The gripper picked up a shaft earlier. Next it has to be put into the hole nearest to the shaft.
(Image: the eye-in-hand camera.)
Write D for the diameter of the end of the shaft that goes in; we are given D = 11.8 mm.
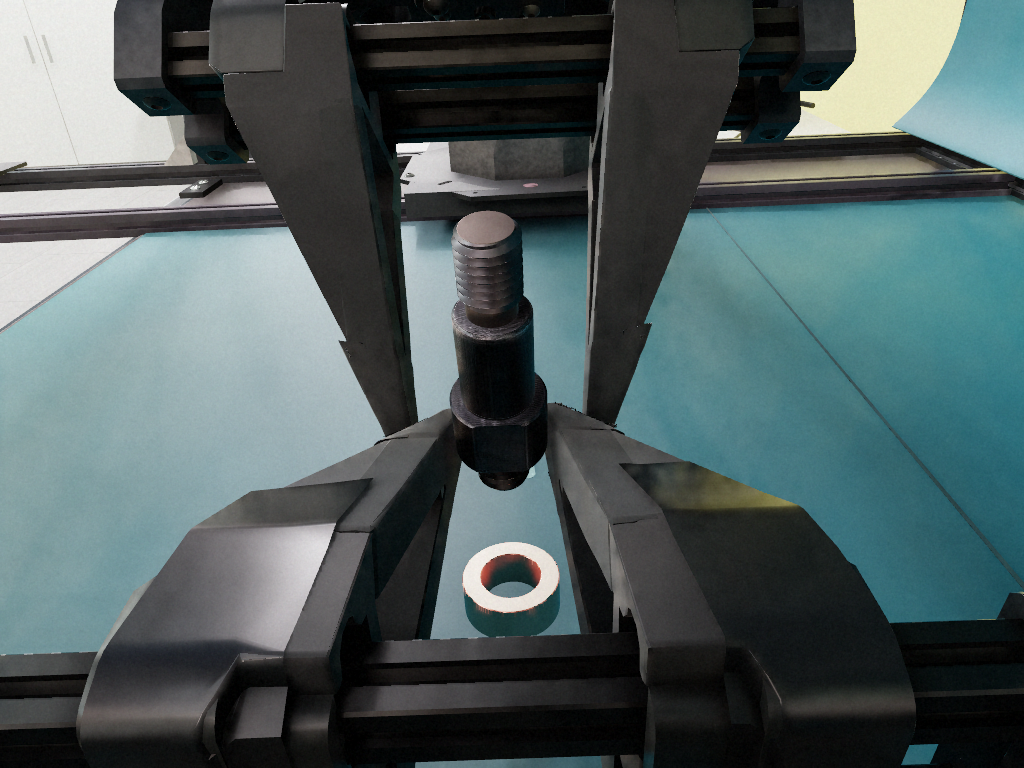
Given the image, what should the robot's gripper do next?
Swing the shaft's top 16° further from the camera, pivoting on its leading end. Move the shaft 0.2 cm further from the camera. Then slide it straight in.
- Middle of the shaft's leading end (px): (503, 472)
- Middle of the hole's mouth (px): (510, 575)
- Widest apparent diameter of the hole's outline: 59 px
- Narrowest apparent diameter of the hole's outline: 43 px
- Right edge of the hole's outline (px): (540, 572)
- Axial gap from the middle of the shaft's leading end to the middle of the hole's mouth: 3.4 cm
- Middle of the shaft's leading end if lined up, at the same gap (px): (503, 466)
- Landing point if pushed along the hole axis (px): (510, 581)
